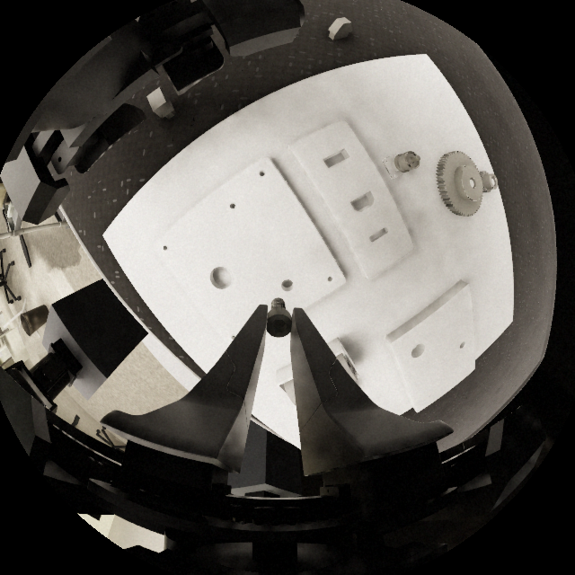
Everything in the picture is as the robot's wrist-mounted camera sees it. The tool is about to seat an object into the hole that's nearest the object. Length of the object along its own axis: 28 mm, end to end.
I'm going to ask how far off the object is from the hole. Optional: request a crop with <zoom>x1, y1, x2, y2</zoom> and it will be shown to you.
<zoom>220, 280, 320, 380</zoom>
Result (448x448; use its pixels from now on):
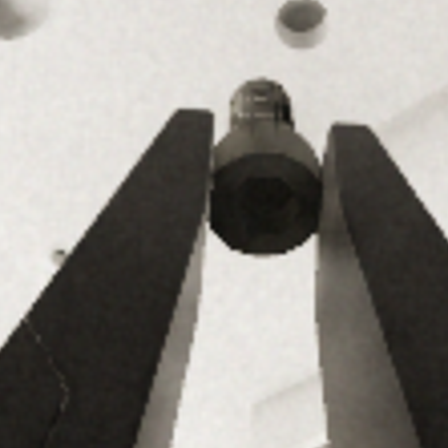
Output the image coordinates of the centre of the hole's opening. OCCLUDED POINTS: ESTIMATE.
(303, 24)
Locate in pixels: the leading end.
(260, 105)
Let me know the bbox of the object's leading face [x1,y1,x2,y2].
[229, 75, 291, 133]
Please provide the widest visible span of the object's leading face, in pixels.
63 px
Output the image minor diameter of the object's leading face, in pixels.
57 px
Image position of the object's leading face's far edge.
(262, 133)
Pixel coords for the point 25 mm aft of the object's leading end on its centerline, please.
(264, 192)
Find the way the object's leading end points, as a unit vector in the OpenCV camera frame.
[-0.06, -0.30, 0.95]
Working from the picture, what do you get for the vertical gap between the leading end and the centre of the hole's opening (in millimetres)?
33.3 mm
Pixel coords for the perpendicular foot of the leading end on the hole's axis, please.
(313, 101)
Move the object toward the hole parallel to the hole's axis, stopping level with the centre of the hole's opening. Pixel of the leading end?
(260, 26)
